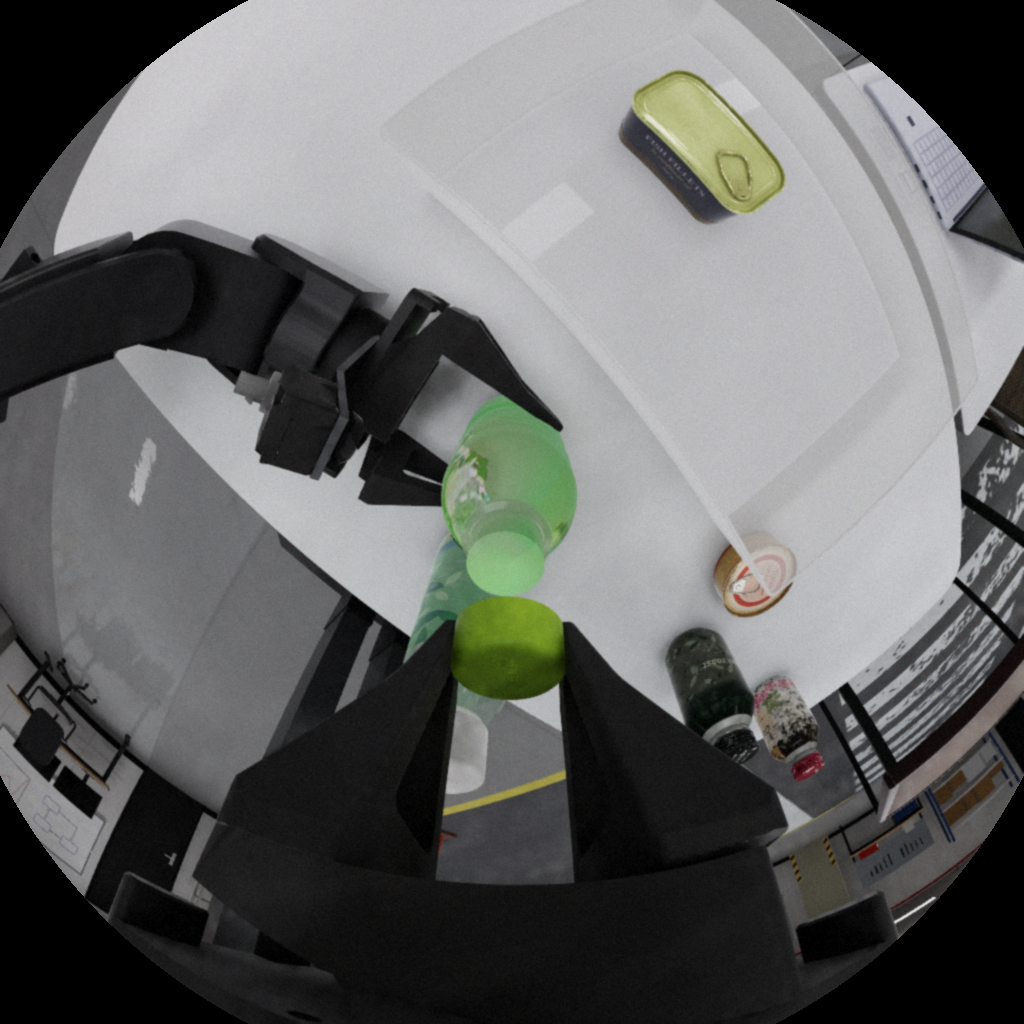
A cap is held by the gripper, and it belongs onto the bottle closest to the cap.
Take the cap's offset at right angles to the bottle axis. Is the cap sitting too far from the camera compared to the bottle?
Yes

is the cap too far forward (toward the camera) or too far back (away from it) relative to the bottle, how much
too far back, 4 mm

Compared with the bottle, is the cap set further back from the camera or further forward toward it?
Further back

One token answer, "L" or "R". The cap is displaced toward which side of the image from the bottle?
R

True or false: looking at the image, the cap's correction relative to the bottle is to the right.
False

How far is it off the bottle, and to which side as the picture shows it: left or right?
2 mm to the right

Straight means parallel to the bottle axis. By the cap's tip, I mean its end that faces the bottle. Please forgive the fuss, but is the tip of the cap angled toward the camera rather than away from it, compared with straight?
Yes
